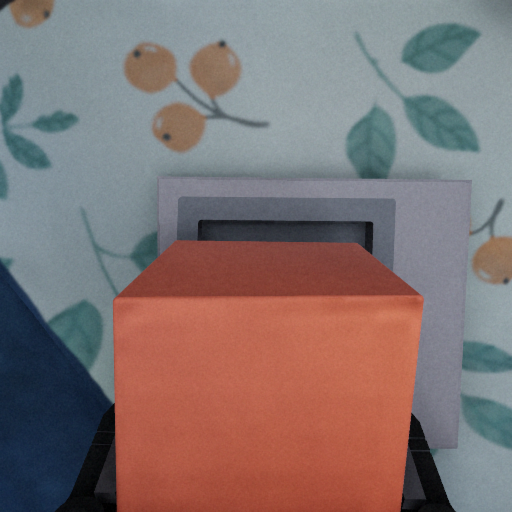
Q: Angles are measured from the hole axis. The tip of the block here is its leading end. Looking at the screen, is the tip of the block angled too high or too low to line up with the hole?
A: Too high
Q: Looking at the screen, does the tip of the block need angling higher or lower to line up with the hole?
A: Lower
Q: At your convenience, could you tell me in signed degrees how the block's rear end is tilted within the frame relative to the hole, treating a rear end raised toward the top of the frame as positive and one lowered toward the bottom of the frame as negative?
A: -7°
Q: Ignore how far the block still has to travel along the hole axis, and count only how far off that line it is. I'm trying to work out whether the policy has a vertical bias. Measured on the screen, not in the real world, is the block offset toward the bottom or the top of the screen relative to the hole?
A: Bottom
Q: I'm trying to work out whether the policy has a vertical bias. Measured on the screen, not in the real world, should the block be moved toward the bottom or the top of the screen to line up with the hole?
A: Top
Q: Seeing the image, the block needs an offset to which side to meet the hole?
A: The right
